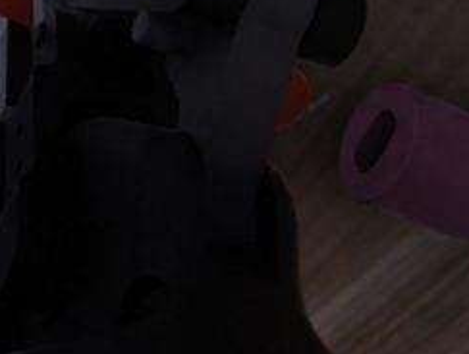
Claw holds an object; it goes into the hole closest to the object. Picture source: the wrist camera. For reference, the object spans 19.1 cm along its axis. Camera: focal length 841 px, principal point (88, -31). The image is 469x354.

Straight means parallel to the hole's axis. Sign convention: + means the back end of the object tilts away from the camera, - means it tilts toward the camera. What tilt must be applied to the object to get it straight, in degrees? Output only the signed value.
+3

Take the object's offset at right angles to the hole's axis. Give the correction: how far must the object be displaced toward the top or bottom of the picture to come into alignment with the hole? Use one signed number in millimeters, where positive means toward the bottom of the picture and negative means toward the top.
+1.6 mm

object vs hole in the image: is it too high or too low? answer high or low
high
